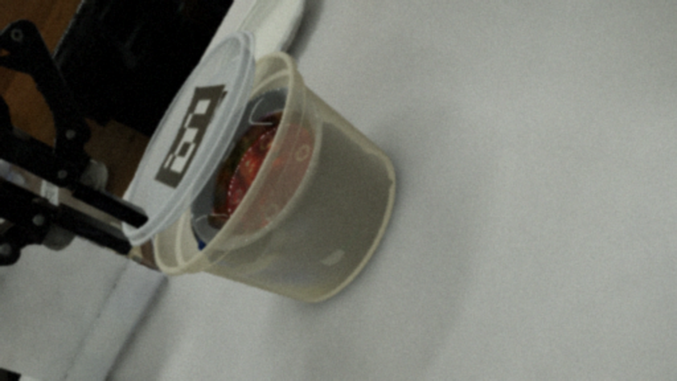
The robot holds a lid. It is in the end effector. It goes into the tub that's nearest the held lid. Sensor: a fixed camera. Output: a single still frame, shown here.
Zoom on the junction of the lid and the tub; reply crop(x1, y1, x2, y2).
crop(30, 0, 400, 370)
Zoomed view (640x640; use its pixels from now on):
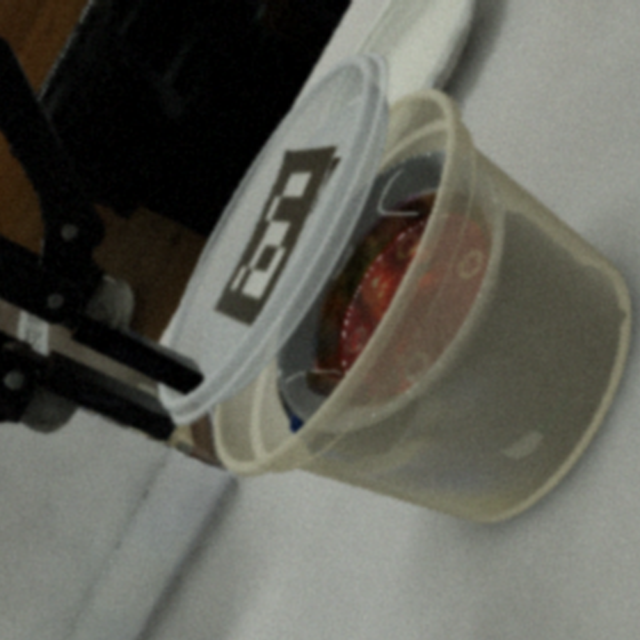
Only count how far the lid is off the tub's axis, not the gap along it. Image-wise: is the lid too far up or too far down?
Too far up
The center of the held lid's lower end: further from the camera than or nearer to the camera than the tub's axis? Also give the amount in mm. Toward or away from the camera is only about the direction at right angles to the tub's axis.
33.4 mm further
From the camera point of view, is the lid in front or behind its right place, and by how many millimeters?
Behind, 33.4 mm
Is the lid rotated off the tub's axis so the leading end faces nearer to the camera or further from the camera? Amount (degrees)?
1 deg nearer
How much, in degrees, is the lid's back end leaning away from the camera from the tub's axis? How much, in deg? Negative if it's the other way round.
+1
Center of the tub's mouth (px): (324, 272)
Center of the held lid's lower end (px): (290, 244)
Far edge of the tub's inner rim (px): (278, 246)
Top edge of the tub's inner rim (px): (422, 95)
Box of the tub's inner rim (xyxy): [218, 98, 445, 459]
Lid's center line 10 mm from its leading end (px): (260, 228)
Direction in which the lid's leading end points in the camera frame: [0.78, 0.44, 0.44]
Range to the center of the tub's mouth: 31.6 cm
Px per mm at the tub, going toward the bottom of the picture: 3.7
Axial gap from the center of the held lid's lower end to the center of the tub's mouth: 2.6 mm
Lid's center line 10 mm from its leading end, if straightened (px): (261, 228)
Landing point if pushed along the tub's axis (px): (298, 248)
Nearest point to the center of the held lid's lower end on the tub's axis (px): (316, 268)
